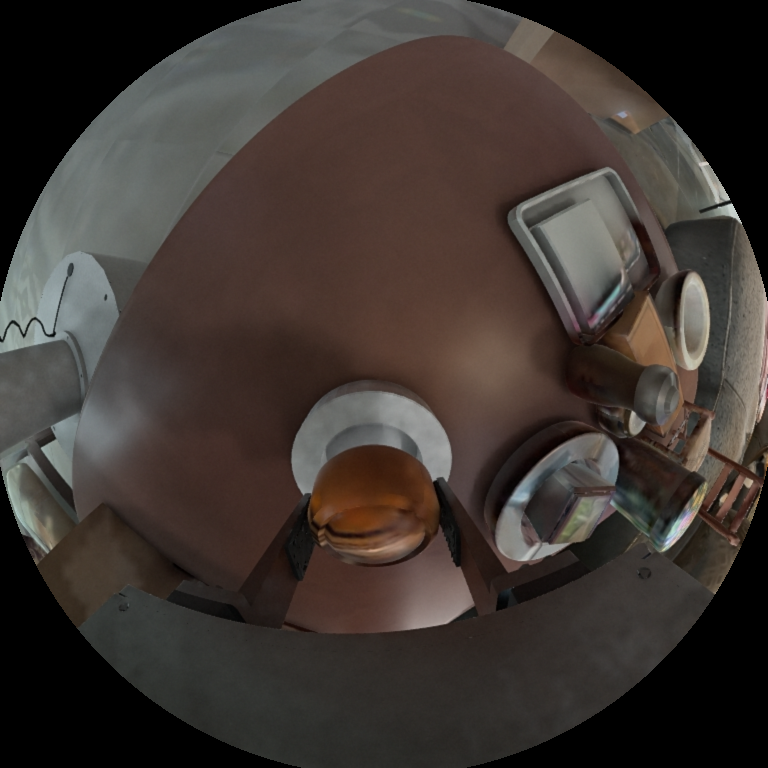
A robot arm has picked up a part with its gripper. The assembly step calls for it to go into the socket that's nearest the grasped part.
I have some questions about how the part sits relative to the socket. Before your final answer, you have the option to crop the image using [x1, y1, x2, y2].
[240, 390, 470, 620]
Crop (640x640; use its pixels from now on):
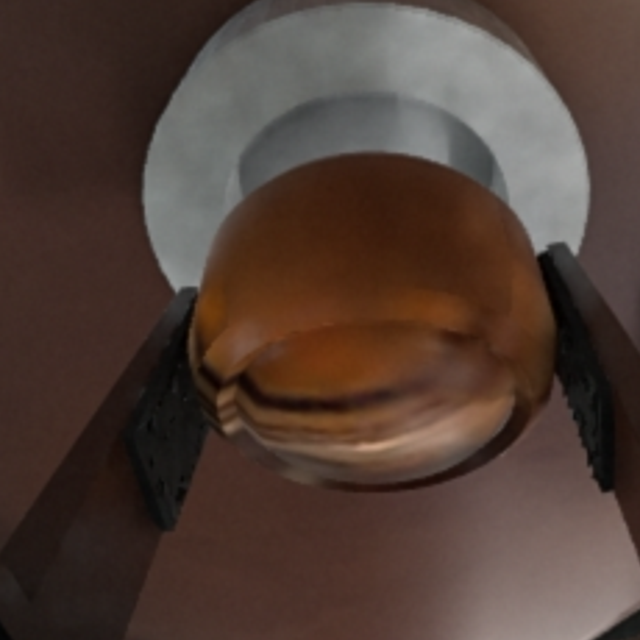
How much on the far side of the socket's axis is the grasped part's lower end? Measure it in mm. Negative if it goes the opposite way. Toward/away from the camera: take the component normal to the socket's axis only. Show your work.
Leading end at (371, 270), socket at (367, 223)
Gap along the axis ≈ 31.7 mm
Pushed straight in, it lands at (368, 196)
Its miss has a component of 26.1 px to the near side
Scale that way ≈ 3.39 px/mm
Offset = 26.1 / 3.39 = 7.7 mm
Answer: -7.7
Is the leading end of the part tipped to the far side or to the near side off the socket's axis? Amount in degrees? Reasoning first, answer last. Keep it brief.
Leading end at (371, 270)
30 mm back along its center line: (374, 381)
If it were straight, that would be at (374, 365)
The difference has a component of 17.3 px to the far side
At about 3.9 px/mm, that's 17.3 / 3.9 = 4.4 mm
Its tail end leans asin(4.4 / 30) = 8° that way, so its leading end points to the near side
Answer: near side, 8°
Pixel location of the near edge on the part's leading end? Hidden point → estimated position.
(367, 147)
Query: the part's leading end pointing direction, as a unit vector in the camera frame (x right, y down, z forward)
[-0.05, -0.38, 0.92]
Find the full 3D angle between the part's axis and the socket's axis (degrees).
9°
